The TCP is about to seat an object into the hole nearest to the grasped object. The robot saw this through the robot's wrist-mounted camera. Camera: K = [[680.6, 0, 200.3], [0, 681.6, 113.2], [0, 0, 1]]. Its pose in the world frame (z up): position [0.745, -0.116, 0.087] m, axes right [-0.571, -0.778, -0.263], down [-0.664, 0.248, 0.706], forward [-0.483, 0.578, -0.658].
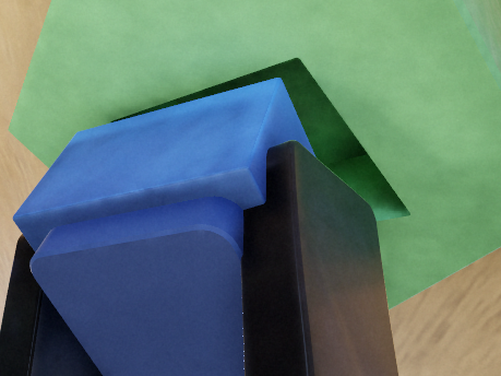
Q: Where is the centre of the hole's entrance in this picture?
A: (257, 167)
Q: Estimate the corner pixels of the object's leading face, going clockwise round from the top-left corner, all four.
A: (75, 131), (281, 75), (363, 265), (171, 290)
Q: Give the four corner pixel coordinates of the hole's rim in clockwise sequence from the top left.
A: (109, 122), (298, 56), (411, 215), (229, 246)
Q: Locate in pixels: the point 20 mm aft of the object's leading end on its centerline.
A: (176, 302)
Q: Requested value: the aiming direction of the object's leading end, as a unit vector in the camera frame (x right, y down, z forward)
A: [0.27, -0.52, 0.81]
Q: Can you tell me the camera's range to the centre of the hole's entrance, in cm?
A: 10.2 cm
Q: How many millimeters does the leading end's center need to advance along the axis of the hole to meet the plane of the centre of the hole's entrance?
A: 7.0 mm
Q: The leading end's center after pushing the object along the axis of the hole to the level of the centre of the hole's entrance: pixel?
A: (230, 160)
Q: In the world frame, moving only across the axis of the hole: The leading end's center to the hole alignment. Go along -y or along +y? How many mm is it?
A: -y, 3.3 mm
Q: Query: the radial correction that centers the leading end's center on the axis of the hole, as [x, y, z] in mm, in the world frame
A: [-2.7, -3.3, 0.0]
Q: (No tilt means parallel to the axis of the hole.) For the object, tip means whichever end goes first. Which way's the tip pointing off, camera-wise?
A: Away from the camera.
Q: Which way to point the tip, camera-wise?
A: Toward the camera.
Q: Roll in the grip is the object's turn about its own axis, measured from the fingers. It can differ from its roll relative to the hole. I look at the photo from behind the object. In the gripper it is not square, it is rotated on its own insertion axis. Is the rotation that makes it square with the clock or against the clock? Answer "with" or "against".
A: against
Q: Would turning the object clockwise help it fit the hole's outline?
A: No.
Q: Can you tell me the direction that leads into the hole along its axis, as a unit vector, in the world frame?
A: [0.00, 0.00, -1.00]
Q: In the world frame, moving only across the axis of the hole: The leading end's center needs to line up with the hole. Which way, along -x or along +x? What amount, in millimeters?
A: -x, 2.7 mm
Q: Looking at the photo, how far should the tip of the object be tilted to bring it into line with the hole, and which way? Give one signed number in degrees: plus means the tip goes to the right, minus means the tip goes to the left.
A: -2.7°
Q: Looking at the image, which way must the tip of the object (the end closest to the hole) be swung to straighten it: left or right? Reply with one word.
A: left
